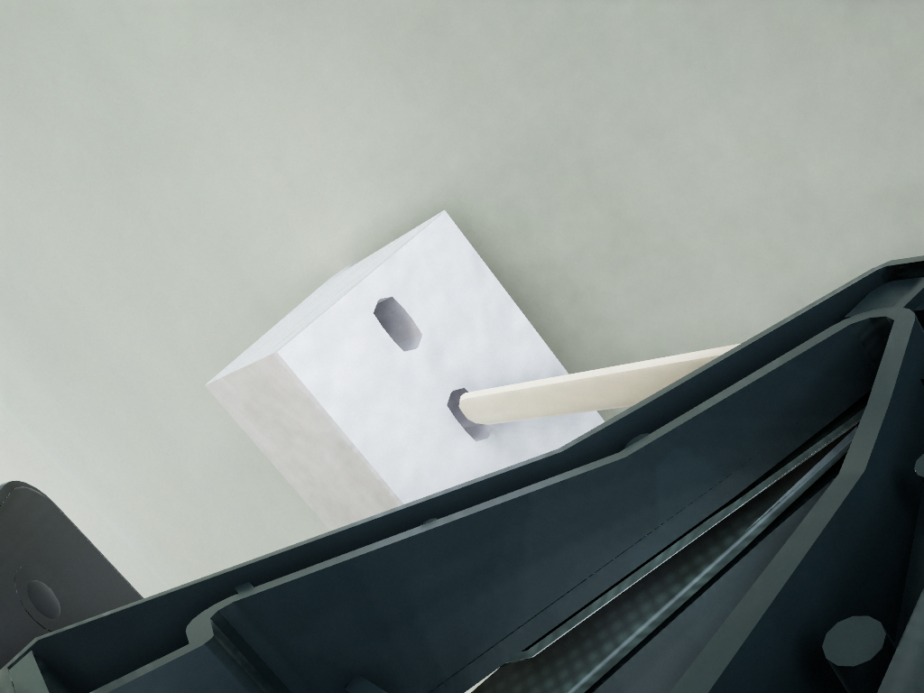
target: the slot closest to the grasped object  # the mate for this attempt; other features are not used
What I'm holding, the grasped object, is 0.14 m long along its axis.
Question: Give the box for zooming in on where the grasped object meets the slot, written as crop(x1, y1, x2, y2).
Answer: crop(400, 260, 640, 500)
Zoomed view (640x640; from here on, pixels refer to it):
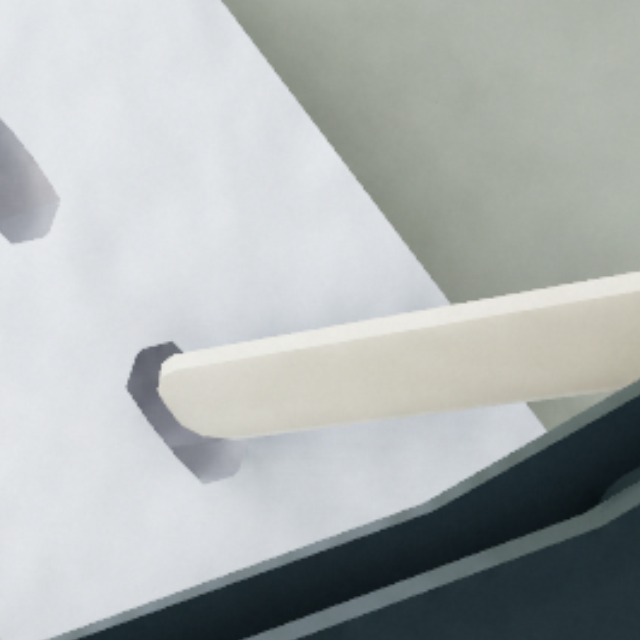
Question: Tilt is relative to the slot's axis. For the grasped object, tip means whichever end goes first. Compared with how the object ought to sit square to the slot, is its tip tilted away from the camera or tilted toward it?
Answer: Toward it
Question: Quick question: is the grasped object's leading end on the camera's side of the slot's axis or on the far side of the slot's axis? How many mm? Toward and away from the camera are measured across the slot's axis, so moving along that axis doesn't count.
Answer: Camera's side, 2 mm
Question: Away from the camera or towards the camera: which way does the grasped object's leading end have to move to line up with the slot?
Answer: Away
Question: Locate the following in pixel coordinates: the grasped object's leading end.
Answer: (171, 402)
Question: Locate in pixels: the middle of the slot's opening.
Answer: (188, 412)
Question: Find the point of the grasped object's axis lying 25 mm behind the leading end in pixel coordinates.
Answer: (498, 350)
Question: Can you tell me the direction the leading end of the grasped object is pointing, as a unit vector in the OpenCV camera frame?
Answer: [-0.61, 0.15, 0.77]
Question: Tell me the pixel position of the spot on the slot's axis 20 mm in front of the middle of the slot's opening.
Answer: (378, 385)
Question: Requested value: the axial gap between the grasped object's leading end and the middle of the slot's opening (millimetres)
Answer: 2 mm
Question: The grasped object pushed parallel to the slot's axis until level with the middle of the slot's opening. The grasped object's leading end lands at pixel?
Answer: (157, 404)
